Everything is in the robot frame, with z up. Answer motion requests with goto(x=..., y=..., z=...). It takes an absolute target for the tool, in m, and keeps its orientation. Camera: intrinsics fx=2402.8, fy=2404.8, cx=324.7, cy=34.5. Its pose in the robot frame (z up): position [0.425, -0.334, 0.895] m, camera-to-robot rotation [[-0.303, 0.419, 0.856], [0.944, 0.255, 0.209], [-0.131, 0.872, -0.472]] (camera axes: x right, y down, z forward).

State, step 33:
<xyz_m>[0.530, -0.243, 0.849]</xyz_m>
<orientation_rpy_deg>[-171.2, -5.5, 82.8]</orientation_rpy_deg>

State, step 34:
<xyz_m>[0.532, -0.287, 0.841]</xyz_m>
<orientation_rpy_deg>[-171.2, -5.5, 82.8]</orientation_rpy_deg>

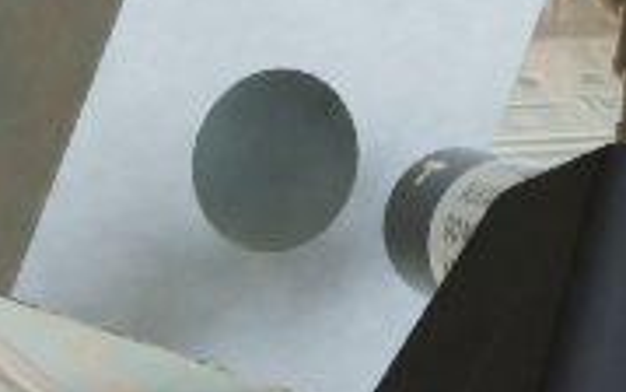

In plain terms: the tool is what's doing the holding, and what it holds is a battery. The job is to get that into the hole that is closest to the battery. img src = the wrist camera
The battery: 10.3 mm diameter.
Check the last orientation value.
[-171.2, -5.5, 82.8]

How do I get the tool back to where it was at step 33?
goto(x=0.530, y=-0.243, z=0.849)

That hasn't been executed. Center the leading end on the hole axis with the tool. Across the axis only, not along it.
goto(x=0.529, y=-0.295, z=0.841)
